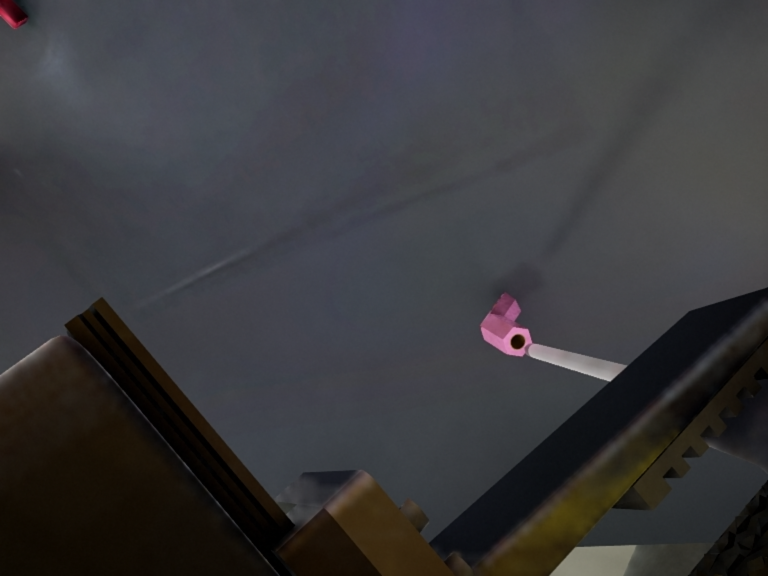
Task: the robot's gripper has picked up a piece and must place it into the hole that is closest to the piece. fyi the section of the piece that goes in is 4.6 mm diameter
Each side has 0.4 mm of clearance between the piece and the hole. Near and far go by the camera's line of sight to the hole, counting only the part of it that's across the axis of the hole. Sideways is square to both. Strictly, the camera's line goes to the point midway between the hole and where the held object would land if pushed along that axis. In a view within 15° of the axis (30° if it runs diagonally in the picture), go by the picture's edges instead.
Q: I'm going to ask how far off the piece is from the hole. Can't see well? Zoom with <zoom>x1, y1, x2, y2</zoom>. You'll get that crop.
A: <zoom>470, 310, 570, 410</zoom>
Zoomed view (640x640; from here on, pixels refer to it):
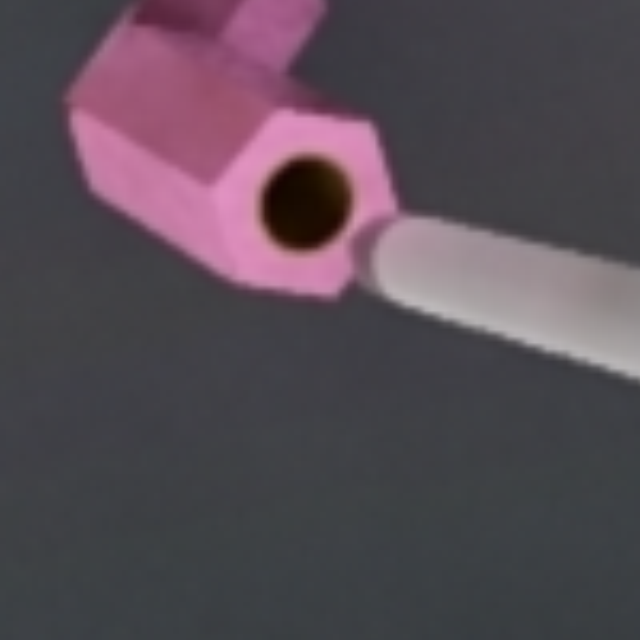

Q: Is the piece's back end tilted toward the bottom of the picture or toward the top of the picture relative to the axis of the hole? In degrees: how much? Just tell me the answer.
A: 3° up

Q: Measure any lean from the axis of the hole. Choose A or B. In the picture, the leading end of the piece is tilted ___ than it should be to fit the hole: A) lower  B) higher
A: A

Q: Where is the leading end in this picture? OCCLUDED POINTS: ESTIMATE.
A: (359, 245)

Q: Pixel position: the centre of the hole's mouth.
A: (306, 203)

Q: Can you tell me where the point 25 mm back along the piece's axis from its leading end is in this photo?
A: (471, 276)

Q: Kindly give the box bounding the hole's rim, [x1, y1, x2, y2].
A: [260, 156, 351, 251]

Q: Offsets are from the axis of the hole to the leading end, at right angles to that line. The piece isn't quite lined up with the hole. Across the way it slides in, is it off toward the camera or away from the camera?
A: toward

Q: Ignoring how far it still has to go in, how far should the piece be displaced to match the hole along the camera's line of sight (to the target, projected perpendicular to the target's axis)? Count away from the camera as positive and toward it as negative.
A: +1.7 mm

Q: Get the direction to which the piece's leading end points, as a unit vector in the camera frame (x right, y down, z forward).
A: [-0.06, 0.01, 1.00]

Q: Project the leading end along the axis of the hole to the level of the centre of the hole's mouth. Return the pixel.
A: (277, 196)

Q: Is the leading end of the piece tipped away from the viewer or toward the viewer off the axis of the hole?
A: away
